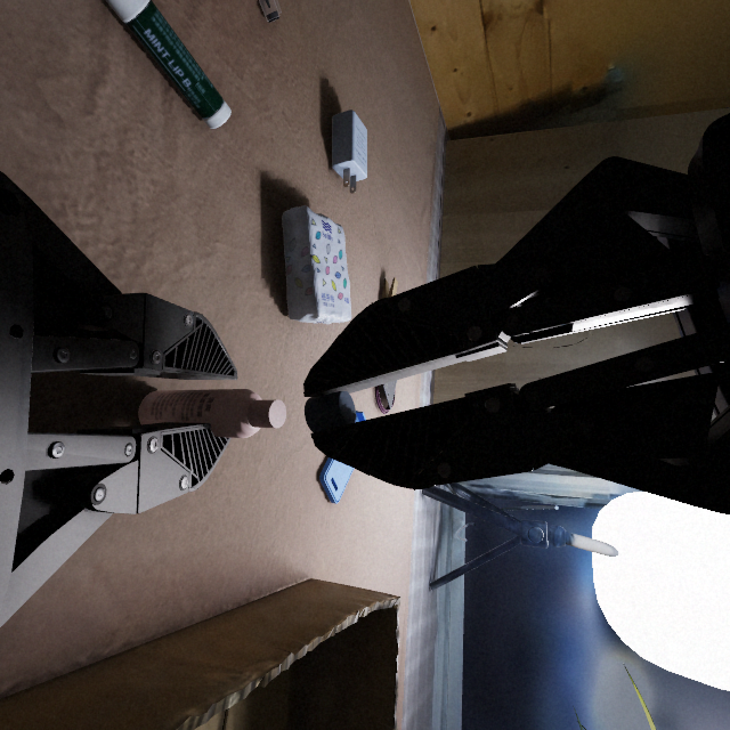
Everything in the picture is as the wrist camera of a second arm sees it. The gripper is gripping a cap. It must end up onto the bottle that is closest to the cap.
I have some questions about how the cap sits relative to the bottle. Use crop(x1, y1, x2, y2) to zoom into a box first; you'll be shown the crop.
crop(240, 360, 360, 480)
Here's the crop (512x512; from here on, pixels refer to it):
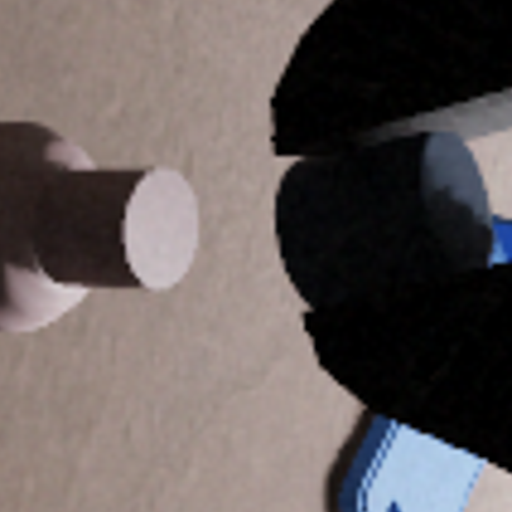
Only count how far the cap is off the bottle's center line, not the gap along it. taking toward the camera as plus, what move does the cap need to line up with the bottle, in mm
+1.9 mm
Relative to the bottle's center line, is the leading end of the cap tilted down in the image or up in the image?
Down
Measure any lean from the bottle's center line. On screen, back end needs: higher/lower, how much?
Lower, 13°
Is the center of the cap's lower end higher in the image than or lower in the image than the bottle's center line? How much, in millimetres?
0.7 mm lower
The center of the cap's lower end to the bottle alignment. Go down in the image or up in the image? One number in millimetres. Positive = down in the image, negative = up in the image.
-0.7
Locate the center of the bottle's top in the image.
(163, 228)
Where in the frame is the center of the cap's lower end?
(316, 238)
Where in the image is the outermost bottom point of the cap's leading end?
(329, 320)
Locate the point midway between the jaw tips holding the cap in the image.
(366, 225)
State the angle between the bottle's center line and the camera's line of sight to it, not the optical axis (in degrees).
52
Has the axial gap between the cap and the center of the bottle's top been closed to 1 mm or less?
No
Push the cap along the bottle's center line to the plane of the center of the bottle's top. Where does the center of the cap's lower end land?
(174, 235)
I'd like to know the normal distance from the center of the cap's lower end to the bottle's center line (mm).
2.0
